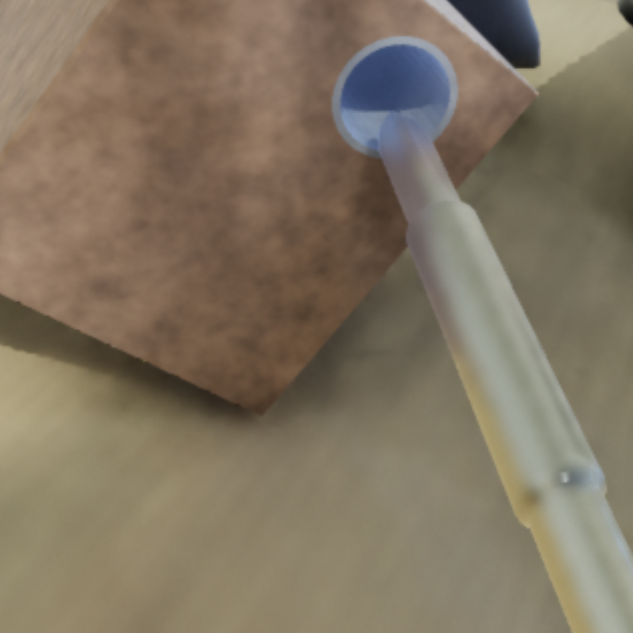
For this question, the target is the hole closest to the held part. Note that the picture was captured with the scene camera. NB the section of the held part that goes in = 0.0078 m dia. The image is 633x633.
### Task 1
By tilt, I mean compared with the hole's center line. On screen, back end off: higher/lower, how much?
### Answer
Lower, 8.7°
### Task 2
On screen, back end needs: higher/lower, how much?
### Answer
Higher, 8.7°
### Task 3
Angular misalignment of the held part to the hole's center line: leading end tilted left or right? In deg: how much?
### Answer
Right, 2.0°
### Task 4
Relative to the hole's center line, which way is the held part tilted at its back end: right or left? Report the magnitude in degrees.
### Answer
Left, 2.0°
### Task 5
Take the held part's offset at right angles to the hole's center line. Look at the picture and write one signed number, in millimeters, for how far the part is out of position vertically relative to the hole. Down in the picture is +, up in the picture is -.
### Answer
+1.6 mm
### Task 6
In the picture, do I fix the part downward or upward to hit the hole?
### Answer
Fix it upward in the picture.
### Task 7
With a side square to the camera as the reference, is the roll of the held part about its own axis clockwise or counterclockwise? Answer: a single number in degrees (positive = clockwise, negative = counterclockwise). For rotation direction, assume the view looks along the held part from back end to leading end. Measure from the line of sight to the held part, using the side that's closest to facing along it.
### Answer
-35.0
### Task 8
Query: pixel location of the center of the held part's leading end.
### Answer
(391, 115)
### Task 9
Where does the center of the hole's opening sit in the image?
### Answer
(395, 99)
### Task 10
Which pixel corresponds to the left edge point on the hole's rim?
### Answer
(340, 106)
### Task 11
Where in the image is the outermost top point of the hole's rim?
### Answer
(395, 44)
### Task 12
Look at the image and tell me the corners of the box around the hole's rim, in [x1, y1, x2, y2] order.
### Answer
[340, 44, 450, 151]
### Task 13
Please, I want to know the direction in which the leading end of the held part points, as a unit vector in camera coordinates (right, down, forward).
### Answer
[-0.25, -0.66, 0.71]
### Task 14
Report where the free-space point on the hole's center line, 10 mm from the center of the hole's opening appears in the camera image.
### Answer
(421, 135)
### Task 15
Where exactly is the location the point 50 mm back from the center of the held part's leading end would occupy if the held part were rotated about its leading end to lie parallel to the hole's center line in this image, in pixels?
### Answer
(563, 364)
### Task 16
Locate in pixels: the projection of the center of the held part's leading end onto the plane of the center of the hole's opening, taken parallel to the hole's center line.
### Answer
(389, 112)
